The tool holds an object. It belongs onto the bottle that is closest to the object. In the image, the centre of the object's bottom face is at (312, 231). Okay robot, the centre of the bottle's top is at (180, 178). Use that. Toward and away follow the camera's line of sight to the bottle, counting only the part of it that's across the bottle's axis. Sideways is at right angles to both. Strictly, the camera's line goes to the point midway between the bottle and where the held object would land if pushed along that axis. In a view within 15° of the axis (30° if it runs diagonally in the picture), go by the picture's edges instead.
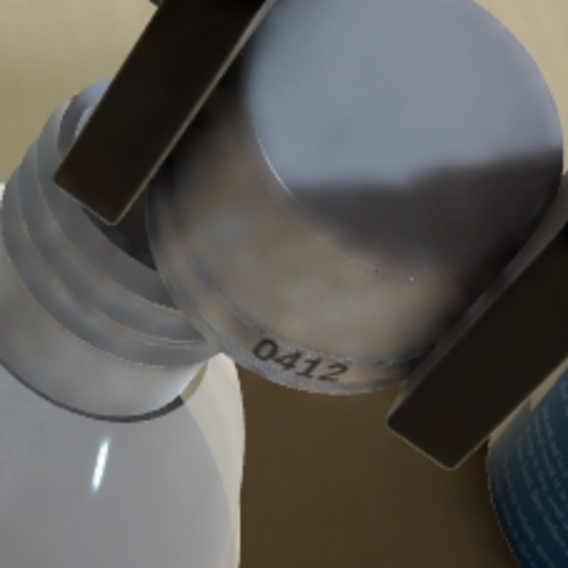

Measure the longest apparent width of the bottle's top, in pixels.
268

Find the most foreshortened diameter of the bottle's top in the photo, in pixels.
178

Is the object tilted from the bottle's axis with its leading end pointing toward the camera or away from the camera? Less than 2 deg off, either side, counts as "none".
Away

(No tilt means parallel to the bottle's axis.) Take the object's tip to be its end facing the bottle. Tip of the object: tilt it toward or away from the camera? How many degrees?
Toward, 16°

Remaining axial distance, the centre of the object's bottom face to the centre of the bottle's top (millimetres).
5 mm

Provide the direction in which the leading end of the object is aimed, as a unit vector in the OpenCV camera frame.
[-0.25, 0.46, 0.85]

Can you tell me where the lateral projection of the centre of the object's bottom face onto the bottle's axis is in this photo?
(203, 146)

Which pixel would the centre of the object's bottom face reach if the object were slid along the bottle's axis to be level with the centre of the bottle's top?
(287, 262)

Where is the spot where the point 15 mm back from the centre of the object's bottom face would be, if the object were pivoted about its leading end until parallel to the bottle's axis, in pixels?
(392, 130)

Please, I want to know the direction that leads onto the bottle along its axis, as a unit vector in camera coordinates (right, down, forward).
[-0.40, 0.61, 0.68]
